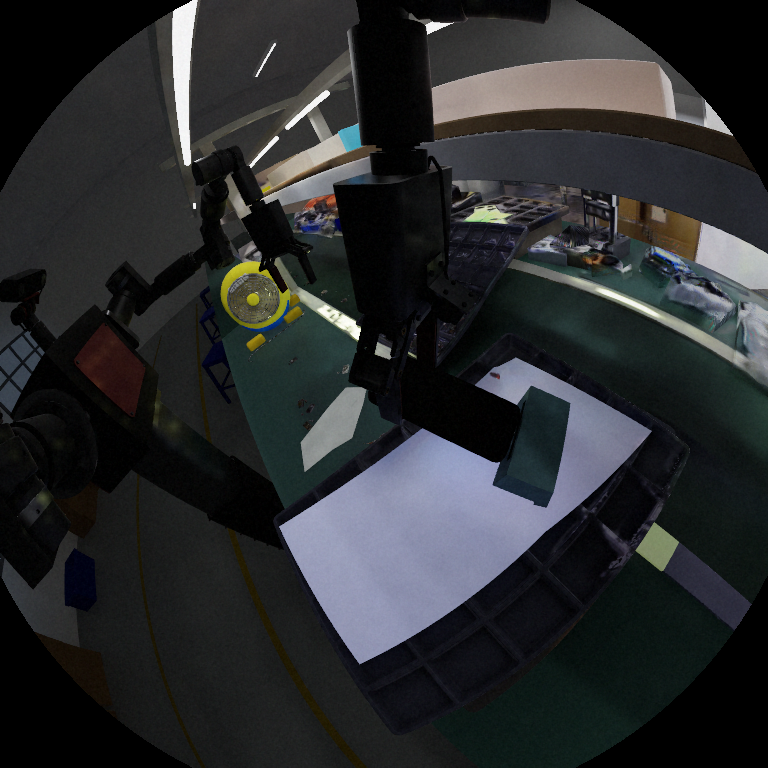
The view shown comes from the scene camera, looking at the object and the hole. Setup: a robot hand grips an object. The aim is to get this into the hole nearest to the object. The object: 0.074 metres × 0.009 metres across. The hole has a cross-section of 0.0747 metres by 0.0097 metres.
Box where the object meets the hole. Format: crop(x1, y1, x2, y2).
crop(400, 340, 590, 530)
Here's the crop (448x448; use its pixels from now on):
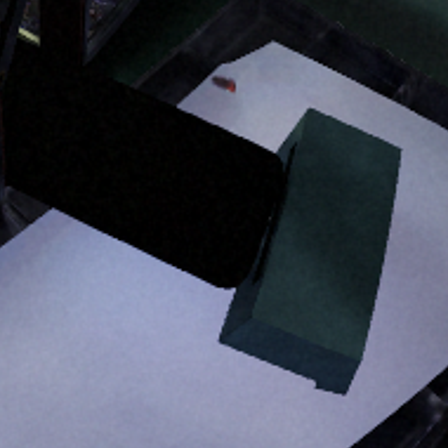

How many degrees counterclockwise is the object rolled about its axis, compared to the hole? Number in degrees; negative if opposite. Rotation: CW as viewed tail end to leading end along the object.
7.0

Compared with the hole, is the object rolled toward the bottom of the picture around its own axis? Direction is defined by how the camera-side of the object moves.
no

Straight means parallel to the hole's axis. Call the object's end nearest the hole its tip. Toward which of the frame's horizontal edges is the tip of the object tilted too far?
Toward the bottom edge

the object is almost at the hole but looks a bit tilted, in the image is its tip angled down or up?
its tip is angled down.

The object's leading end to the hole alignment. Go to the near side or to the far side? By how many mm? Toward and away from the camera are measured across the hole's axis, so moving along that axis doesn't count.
Can't tell exactly from this view: somewhere between 6 mm to the near side and 15 mm to the far side. A closer look or another angle would help.

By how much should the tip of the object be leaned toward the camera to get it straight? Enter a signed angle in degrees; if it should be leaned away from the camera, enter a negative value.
-4.1°

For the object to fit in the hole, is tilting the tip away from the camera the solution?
Yes
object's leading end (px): (267, 223)
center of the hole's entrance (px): (276, 210)
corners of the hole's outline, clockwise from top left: (297, 139), (259, 279), (251, 286), (290, 149)
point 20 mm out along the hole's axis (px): (237, 193)
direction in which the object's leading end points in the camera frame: [0.86, 0.40, -0.32]
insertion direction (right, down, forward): [0.89, 0.38, -0.25]
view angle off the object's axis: 81.6°
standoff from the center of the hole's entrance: 4 mm
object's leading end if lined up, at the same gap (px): (268, 206)
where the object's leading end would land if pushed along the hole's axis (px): (275, 227)
